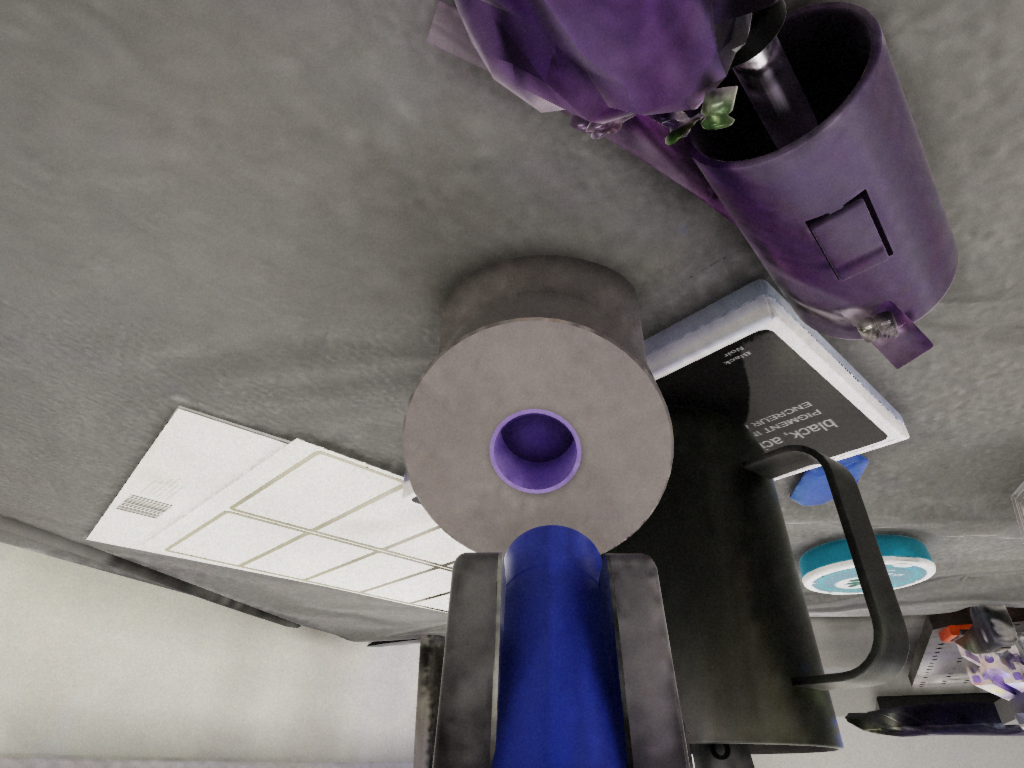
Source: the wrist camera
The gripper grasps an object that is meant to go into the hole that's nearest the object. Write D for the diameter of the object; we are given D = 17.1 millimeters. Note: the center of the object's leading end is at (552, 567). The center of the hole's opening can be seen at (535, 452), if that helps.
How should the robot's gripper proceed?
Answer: Move the object 5.1 mm to the left and 3.1 mm toward the viewer. Then guide it straight in.

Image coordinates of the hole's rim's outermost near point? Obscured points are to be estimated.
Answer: (537, 413)

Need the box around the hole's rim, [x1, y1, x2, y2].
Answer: [493, 413, 576, 489]

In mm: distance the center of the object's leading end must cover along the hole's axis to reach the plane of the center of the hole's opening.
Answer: 40.4 mm

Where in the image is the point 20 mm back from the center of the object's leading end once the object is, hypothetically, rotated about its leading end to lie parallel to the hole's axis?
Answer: (550, 653)

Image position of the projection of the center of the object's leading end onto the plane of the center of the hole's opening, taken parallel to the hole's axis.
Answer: (555, 465)

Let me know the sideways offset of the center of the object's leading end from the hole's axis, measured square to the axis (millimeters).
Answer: 6.0 mm
